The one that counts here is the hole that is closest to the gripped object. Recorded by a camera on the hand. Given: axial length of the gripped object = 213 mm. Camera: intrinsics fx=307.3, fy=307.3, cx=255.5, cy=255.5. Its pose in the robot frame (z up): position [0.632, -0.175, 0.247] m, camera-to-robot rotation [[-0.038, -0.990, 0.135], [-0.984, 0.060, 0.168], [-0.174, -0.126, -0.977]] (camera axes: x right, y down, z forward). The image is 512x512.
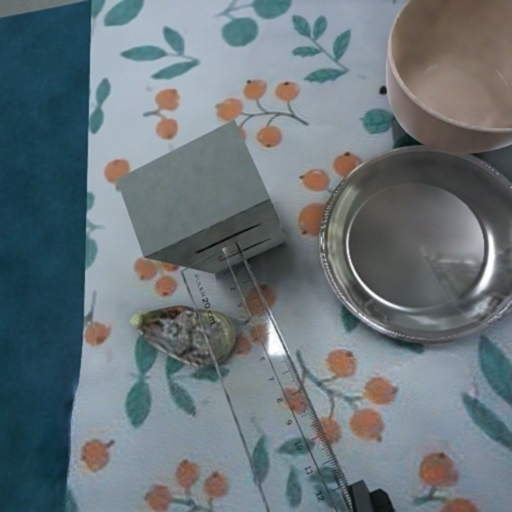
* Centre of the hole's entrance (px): (227, 238)
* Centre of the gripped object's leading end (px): (208, 255)
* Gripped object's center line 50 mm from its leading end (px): (241, 337)
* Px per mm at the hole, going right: 1.8
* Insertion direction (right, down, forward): [-0.39, -0.90, 0.19]
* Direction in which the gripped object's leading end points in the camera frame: [-0.40, -0.83, 0.38]
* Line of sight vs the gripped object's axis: 64 degrees
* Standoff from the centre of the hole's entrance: 4.3 mm
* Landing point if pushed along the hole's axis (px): (206, 249)
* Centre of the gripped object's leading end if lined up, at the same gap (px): (230, 245)
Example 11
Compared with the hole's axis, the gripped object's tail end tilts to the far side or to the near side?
Near side
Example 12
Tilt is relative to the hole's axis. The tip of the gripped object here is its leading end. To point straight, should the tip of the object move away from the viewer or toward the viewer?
toward
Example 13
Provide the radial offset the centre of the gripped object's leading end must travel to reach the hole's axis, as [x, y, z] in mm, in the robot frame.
[5.1, -13.3, 0.9]
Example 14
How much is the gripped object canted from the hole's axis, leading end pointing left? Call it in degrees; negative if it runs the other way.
1
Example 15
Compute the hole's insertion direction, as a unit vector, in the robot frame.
[0.93, 0.36, 0.00]
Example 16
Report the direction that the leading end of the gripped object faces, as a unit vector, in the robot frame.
[0.89, 0.41, -0.20]
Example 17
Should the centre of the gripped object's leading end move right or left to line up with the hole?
Right
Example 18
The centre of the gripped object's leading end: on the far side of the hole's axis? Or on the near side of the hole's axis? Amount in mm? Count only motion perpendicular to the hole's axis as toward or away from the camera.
Far side, 3.9 mm
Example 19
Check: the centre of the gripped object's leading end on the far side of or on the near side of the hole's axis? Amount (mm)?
Far side, 3.9 mm
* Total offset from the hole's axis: 14.3 mm
